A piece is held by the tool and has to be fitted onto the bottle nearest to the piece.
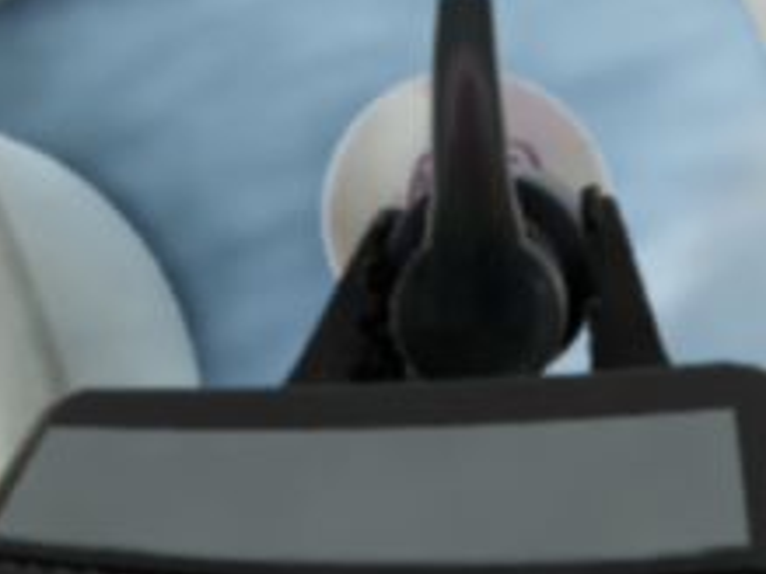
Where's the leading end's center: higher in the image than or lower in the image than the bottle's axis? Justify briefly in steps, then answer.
Leading end at (504, 261), bottle at (481, 205)
Gap along the axis ≈ 6.7 mm
Pushed straight on, it lands at (501, 259)
Its miss has a component of 54.1 px down in the image
Scale that way ≈ 6.15 px/mm
Offset = 54.1 / 6.15 = 8.8 mm
Answer: Lower

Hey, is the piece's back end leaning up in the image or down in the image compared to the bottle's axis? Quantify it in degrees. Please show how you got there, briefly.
Leading end at (504, 261)
30 mm back along its center line: (473, 297)
If it were straight, that would be at (524, 271)
The difference has a component of 25.3 px down in the image
At about 7.93 px/mm, that's 25.3 / 7.93 = 3.2 mm
Its back end leans asin(3.2 / 30) = 6° that way, so its leading end points up in the image
Answer: Down, 6°

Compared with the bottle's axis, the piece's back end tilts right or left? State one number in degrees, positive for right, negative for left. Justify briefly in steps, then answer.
Leading end at (504, 261)
30 mm back along its center line: (473, 297)
If it were straight, that would be at (524, 271)
The difference has a component of 50.8 px left
At about 7.94 px/mm, that's 50.8 / 7.94 = 6.4 mm
Its back end leans asin(6.4 / 30) = 12° that way, so its leading end points right
Answer: -12
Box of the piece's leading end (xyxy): [409, 162, 602, 356]
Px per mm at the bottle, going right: 6.1
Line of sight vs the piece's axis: 12°
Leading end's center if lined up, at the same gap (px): (483, 204)
